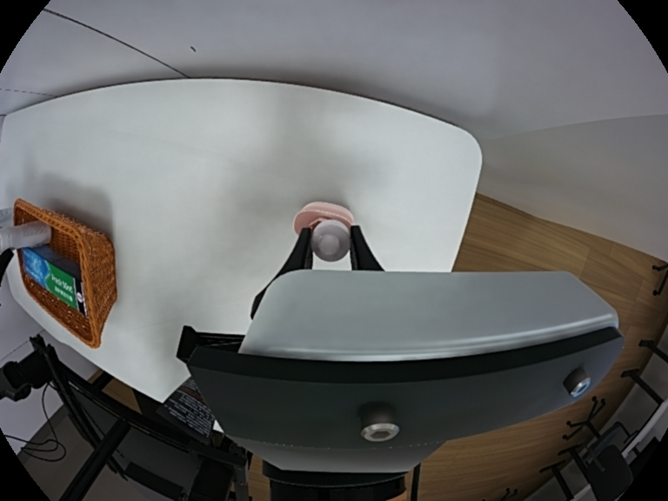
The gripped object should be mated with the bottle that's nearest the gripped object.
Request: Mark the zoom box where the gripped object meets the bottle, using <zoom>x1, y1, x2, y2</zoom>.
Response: <zoom>290, 170, 390, 270</zoom>
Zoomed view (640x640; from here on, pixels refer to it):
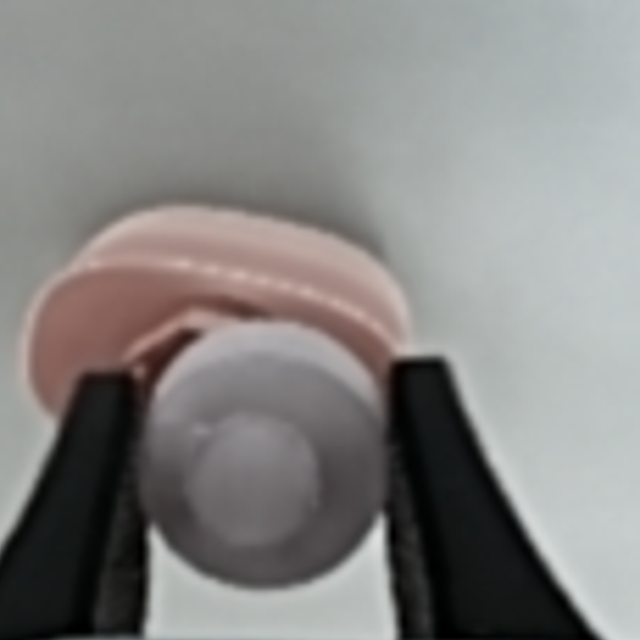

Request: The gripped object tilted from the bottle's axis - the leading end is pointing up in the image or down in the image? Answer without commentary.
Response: up

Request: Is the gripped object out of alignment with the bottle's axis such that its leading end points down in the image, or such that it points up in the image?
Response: up

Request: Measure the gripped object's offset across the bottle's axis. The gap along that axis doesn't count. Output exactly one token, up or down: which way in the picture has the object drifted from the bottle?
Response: down

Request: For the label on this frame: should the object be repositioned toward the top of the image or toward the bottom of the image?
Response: Top
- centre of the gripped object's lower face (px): (267, 432)
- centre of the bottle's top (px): (198, 416)
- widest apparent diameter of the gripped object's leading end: 237 px
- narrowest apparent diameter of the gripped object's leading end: 224 px
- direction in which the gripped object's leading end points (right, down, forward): [0.03, -0.36, 0.93]
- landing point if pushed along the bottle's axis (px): (268, 426)
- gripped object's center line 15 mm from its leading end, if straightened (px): (260, 464)
